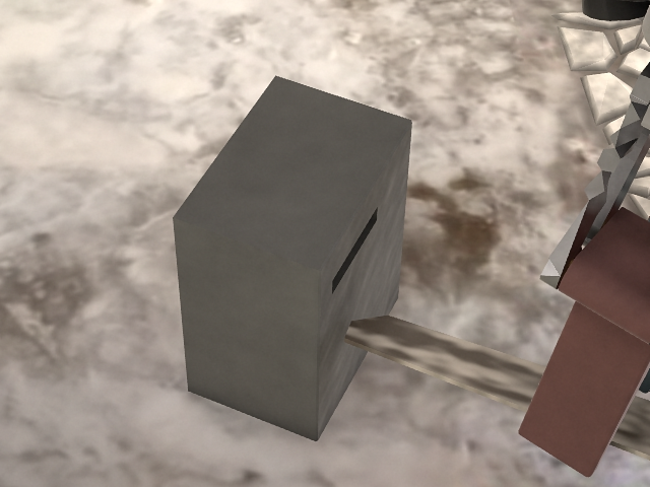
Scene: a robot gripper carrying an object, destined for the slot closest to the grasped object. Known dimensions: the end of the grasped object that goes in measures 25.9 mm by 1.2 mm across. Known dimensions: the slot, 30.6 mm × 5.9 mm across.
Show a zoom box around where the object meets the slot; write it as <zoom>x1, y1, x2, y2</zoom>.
<zoom>230, 87, 630, 487</zoom>
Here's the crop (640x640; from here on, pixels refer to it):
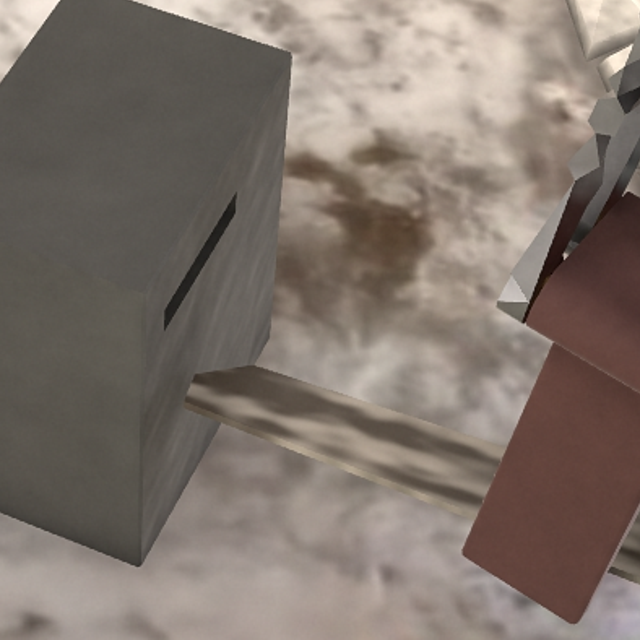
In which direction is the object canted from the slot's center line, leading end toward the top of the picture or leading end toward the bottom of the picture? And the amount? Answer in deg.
down, 1 degree
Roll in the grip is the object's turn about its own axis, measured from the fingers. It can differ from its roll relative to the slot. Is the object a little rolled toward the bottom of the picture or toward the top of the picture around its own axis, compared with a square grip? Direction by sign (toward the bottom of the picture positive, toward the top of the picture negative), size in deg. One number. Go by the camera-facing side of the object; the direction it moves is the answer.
-15
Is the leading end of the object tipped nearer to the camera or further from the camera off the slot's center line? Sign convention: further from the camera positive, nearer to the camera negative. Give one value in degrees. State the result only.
12
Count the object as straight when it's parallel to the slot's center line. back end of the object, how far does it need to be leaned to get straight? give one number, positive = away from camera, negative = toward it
+12°
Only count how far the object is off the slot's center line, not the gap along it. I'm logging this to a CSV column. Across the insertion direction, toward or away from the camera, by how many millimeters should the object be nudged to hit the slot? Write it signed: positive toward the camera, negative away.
7.1
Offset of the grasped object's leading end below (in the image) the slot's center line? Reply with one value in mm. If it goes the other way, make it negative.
19.6
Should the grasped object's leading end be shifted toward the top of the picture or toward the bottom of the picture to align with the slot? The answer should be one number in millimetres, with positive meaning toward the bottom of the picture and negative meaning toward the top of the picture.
-19.6
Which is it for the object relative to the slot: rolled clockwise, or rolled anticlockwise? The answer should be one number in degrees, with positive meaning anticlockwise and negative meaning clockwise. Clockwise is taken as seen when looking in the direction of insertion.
-28
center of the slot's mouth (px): [201, 260]
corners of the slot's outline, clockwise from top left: [236, 190], [235, 213], [163, 332], [164, 310]
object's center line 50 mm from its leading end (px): [450, 467]
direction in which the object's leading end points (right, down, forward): [-0.84, -0.28, 0.46]
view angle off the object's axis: 64 degrees
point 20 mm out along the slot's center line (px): [307, 298]
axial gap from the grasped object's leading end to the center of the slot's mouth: 4.3 mm
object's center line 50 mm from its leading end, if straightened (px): [462, 476]
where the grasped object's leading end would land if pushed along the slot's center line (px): [172, 369]
